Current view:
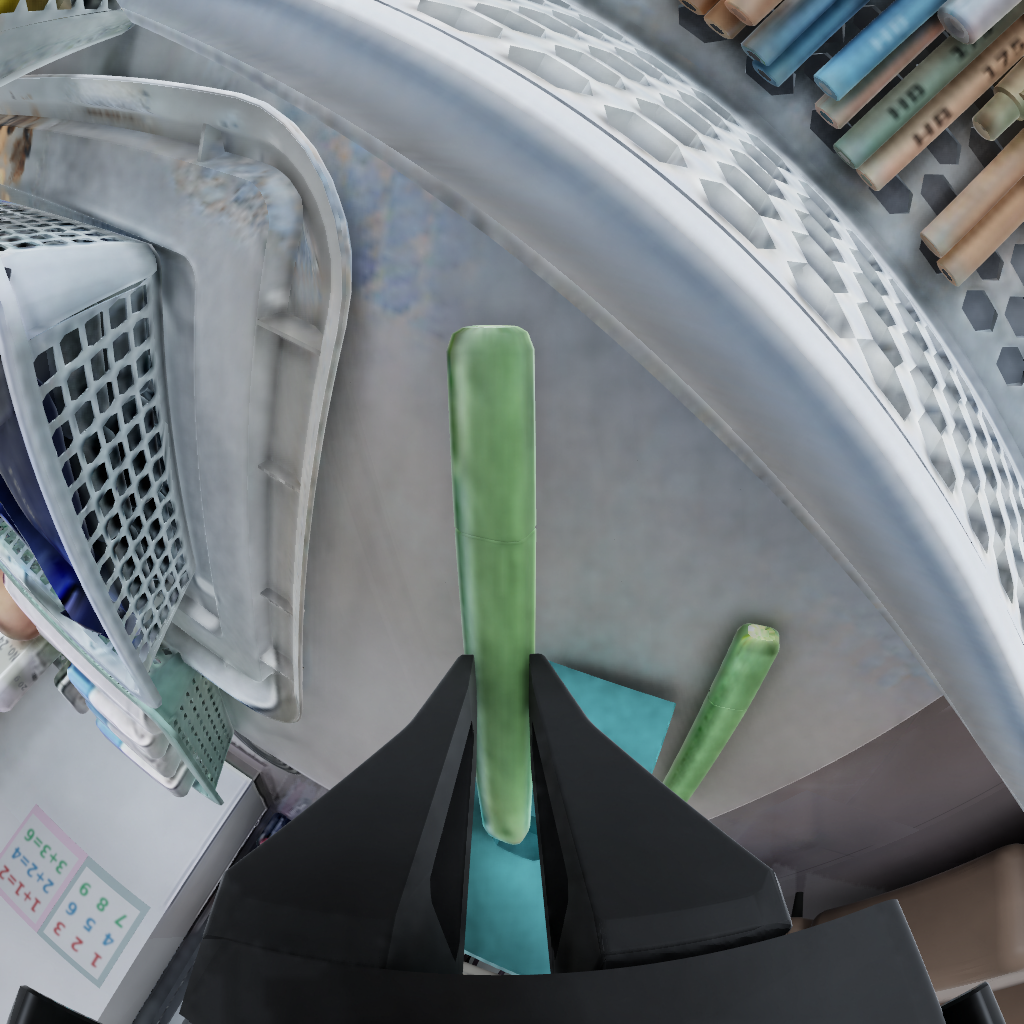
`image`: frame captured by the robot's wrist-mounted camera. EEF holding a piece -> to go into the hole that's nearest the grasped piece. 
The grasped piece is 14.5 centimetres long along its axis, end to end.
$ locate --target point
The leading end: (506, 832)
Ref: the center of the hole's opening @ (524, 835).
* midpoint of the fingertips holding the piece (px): (502, 674)
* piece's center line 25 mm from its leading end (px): (504, 788)
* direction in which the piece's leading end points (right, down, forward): [0.01, 0.91, 0.41]
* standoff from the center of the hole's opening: 3.3 mm
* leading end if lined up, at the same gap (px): (524, 832)

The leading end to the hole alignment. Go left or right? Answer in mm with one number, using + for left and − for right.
-5.5

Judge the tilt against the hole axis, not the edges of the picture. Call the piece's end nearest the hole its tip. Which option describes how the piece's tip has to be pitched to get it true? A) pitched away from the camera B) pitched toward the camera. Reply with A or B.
A

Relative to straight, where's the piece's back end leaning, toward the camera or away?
It's leaning away from the camera.
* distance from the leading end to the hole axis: 5.5 mm
